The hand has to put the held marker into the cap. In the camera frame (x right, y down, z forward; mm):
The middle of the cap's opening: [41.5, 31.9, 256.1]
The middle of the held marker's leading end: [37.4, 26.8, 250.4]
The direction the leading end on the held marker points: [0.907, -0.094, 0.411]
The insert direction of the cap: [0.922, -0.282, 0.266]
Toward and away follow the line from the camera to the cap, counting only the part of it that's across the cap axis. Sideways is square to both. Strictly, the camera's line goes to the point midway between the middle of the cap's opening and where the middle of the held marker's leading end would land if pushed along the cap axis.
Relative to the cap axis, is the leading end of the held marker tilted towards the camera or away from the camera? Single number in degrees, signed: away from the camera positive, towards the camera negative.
11
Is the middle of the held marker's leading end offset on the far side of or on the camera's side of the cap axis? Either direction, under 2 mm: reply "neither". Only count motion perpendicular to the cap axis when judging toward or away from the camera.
camera's side
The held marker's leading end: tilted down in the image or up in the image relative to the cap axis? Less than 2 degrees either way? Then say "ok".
down
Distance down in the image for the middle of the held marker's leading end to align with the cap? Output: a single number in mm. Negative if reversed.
5
